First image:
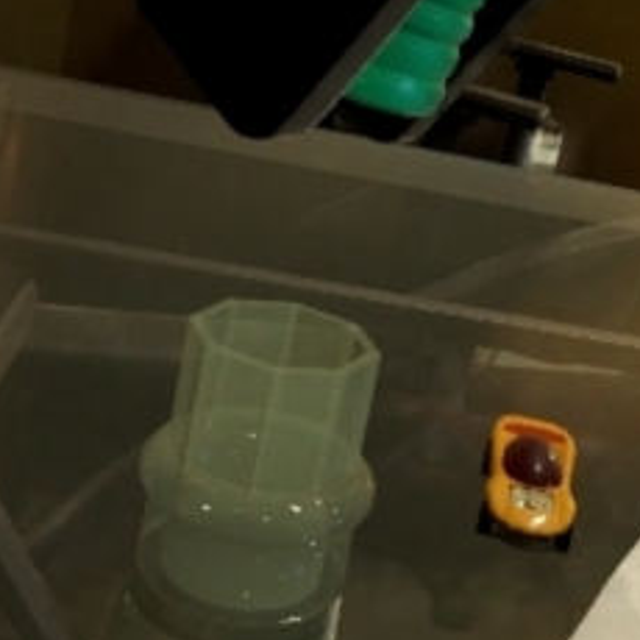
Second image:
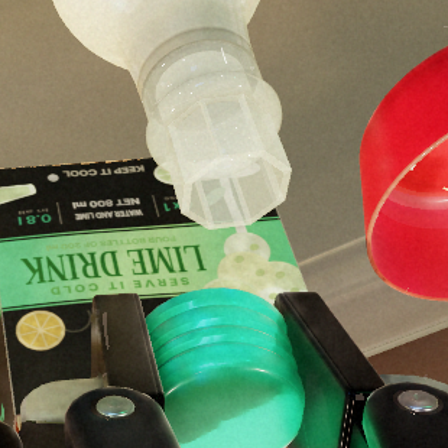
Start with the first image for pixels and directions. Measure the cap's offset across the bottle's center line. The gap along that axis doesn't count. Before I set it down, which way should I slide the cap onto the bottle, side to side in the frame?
Right

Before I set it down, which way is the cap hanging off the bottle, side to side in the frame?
Left

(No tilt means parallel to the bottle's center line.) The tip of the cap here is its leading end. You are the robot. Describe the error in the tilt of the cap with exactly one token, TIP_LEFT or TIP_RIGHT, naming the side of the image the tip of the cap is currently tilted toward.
TIP_LEFT

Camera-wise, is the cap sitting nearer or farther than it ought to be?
farther

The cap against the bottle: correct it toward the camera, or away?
toward the camera
